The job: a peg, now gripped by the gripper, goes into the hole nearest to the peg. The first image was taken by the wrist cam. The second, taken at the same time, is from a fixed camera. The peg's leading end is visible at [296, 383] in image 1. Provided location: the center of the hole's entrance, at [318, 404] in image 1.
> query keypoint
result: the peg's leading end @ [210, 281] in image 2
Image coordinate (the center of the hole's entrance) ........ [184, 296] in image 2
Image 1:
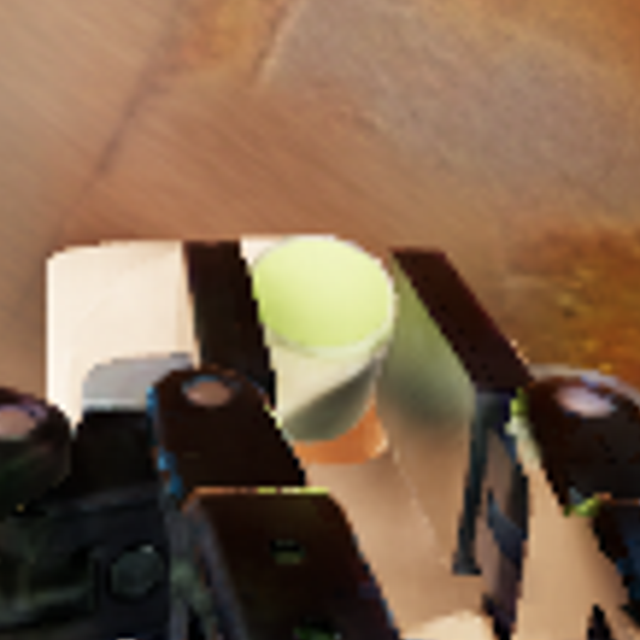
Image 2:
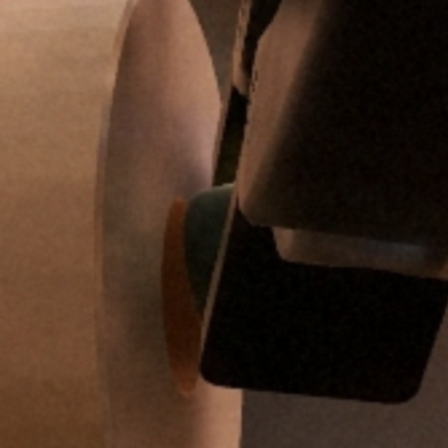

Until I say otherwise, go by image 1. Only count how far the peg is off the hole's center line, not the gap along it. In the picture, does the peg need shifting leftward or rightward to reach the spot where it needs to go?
It needs shifting rightward.
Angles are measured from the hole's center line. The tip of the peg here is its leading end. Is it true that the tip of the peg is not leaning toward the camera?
Yes
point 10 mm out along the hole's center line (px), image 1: [335, 348]
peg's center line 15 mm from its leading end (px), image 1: [315, 312]
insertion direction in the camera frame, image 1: [-0.11, 0.81, 0.58]
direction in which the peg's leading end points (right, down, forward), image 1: [-0.05, 0.70, 0.71]
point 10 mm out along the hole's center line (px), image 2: [280, 292]
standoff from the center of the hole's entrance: 2.2 mm
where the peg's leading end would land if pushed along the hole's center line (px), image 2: [189, 281]
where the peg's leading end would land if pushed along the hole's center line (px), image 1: [293, 395]
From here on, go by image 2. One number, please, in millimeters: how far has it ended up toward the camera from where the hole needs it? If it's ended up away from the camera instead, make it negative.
-3.0 mm
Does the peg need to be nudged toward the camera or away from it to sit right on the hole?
Toward it
